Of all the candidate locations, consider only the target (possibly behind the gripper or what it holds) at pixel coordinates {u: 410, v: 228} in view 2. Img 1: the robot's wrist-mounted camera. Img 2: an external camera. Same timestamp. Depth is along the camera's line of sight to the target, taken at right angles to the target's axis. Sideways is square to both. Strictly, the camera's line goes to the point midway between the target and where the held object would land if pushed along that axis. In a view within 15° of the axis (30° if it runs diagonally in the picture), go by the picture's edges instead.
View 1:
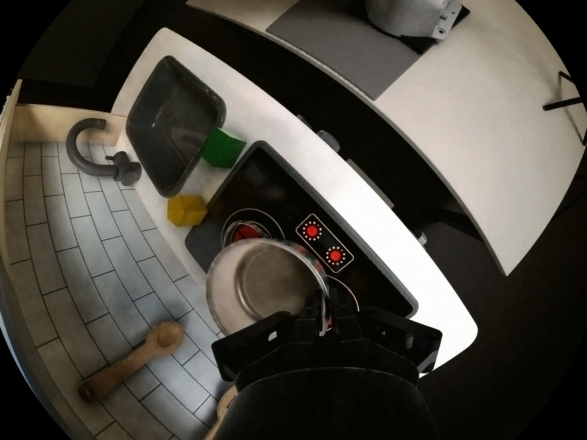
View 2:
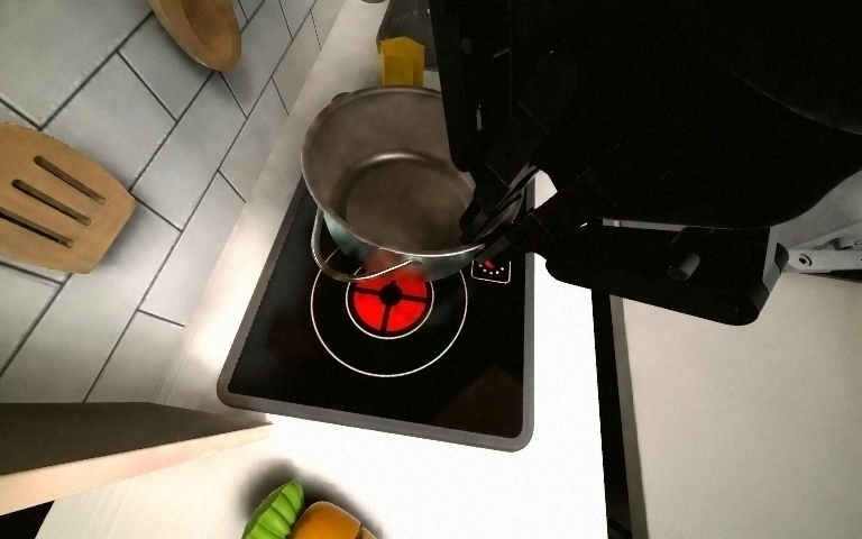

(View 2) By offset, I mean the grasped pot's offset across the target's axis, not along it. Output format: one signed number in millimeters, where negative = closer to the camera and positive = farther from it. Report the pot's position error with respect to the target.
-1.9
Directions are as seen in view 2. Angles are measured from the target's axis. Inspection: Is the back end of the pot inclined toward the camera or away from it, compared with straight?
The back end is inclined 2° away from the camera.
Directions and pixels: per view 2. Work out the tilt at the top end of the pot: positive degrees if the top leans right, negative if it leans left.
+7°
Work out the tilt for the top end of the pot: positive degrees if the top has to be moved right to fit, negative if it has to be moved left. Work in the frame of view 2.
-7°
